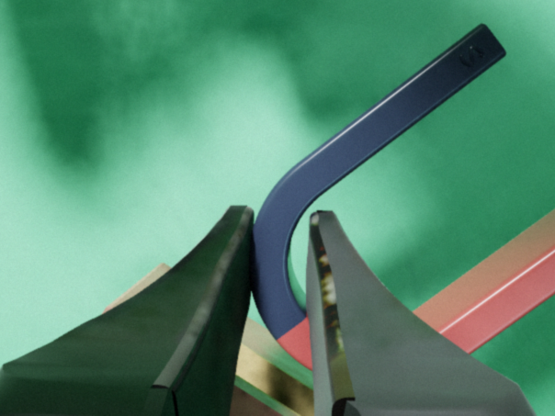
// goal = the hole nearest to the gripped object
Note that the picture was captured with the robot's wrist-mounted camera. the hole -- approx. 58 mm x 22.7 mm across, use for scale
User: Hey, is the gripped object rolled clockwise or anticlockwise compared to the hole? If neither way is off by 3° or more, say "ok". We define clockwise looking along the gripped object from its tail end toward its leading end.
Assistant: ok
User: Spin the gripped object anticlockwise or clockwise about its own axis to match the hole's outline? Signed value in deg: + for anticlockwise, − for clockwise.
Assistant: 2
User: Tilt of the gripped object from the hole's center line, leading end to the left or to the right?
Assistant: Left
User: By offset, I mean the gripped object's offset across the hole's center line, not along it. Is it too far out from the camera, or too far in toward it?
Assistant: Too far in toward the camera, 21.5 mm.
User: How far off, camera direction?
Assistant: 21.5 mm too close to the camera.
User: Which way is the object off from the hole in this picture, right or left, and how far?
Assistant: Left, 6.3 mm
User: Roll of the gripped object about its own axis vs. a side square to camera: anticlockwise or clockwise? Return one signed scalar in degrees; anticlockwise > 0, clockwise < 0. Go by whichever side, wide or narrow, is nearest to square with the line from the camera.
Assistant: 13
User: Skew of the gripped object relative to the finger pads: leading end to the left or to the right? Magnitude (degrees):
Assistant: 52° left
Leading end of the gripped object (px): [276, 325]
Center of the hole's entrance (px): [269, 378]
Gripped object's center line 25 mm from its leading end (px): [357, 266]
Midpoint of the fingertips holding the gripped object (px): [279, 241]
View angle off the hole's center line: 71°
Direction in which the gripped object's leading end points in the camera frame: [-0.79, 0.60, 0.07]
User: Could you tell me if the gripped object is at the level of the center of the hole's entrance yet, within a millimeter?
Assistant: No
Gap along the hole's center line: 19.1 mm
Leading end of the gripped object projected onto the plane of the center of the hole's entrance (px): [234, 388]
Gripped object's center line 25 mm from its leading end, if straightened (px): [332, 242]
